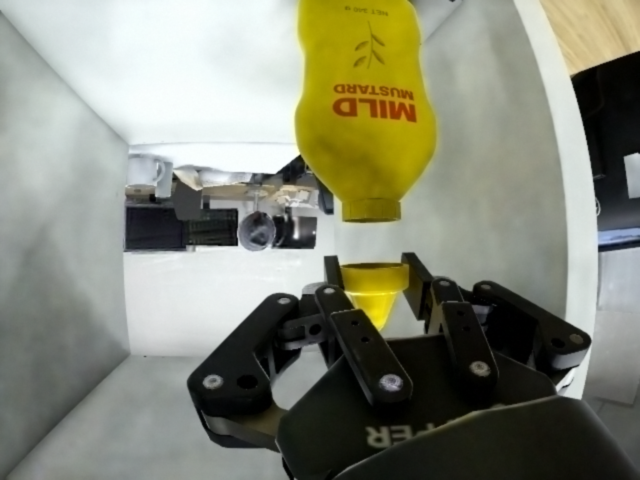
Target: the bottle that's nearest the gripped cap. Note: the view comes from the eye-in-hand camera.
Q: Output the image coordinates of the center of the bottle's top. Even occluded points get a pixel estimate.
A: (371, 220)
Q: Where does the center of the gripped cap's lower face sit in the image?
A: (372, 265)
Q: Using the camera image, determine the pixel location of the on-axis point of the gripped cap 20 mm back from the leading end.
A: (372, 302)
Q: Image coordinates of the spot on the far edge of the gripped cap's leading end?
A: (372, 262)
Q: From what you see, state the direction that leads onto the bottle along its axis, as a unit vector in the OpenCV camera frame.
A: [-0.02, -1.00, 0.03]
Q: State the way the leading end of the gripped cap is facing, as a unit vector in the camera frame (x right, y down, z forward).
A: [-0.03, -1.00, 0.00]
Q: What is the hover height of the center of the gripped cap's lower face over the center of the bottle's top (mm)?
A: 24
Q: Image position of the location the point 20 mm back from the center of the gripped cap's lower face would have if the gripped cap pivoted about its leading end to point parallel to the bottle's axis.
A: (372, 303)
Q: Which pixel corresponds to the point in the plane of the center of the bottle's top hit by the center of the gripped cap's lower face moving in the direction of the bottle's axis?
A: (371, 219)
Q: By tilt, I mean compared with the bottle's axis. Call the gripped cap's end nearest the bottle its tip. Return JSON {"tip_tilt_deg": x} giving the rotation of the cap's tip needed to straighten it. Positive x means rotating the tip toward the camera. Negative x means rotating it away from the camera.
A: {"tip_tilt_deg": -2}
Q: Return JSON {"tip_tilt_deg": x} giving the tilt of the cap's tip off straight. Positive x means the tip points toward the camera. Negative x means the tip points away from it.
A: {"tip_tilt_deg": 2}
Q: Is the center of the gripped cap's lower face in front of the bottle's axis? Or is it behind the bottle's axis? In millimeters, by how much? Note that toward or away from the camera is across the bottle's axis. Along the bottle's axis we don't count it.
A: Unclear from this view: probably between 10 mm in front and 15 mm behind. I'd look again from closer, or from another side.
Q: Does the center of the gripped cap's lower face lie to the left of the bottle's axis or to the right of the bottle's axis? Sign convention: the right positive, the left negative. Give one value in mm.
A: 0
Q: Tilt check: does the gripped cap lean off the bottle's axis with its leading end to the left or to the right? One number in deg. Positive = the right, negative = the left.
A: 0
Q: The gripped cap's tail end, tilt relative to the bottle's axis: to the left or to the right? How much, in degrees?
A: 0 degrees
